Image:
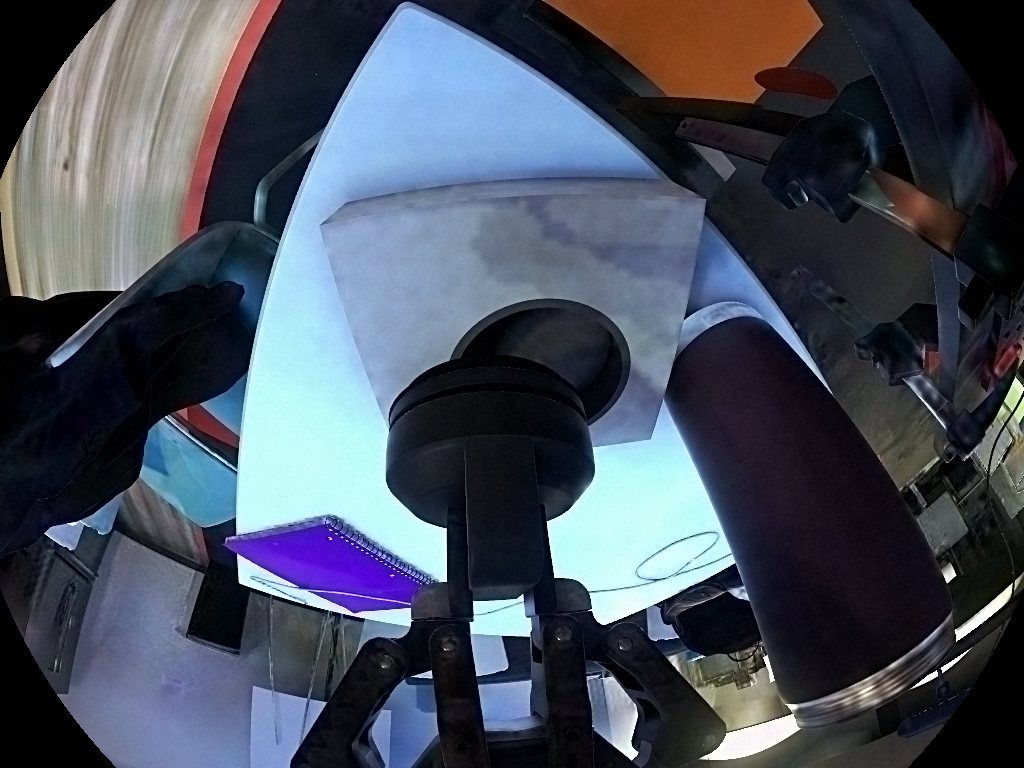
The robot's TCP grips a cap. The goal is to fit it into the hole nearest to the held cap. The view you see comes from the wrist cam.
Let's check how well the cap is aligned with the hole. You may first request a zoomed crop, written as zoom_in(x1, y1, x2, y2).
zoom_in(130, 180, 640, 690)
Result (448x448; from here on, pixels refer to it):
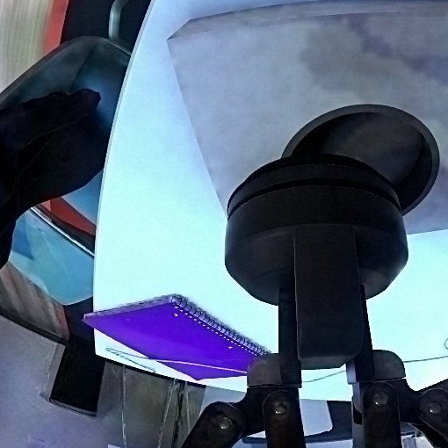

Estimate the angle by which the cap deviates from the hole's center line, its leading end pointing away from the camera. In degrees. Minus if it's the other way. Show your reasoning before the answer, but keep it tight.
Leading end at (313, 203)
50 mm back along its center line: (320, 309)
If it were straight, that would be at (319, 300)
The difference has a component of 11.7 px further from the camera
At about 1.22 px/mm, that's 11.7 / 1.22 = 9.6 mm
Its rear end leans asin(9.6 / 50) = 11° that way, so its leading end points nearer to the camera
=> -11

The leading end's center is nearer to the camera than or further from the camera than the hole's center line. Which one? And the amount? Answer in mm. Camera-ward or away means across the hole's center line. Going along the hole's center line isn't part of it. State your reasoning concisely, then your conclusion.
Leading end at (313, 203), hole at (361, 177)
Gap along the axis ≈ 25.0 mm
Pushed straight in, it lands at (311, 169)
Its miss has a component of 14.4 px nearer to the camera
Scale that way ≈ 1.44 px/mm
Offset = 14.4 / 1.44 = 10.0 mm
=> nearer, 10.0 mm
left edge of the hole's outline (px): (287, 187)
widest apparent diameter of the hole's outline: 148 px
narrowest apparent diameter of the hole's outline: 112 px
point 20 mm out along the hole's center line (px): (366, 203)
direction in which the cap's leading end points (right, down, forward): [-0.09, -0.79, 0.61]
